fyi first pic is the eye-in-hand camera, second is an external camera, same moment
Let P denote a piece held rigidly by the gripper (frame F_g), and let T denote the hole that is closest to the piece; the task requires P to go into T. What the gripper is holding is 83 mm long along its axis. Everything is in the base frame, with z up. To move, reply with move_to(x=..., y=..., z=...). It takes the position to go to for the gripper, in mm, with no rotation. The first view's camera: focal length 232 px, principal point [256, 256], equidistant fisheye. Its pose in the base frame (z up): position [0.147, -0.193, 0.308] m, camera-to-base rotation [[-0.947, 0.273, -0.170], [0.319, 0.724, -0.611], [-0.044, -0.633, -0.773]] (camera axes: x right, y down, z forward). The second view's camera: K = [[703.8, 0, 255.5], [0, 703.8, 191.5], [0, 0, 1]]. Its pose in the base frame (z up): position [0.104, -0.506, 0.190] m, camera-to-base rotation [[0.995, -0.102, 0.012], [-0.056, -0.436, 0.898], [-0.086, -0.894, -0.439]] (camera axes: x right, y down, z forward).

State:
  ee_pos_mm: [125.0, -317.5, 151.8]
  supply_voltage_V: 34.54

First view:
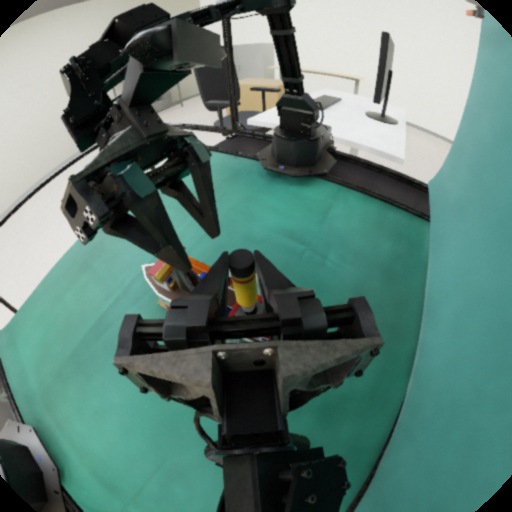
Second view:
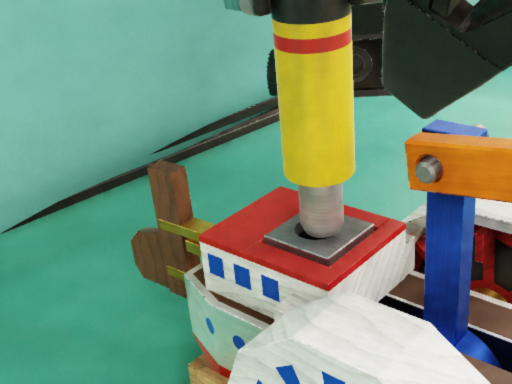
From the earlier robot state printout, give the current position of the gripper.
[125.0, -317.5, 151.8]
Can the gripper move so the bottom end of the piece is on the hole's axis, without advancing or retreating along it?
move_to(x=123.5, y=-314.9, z=151.8)
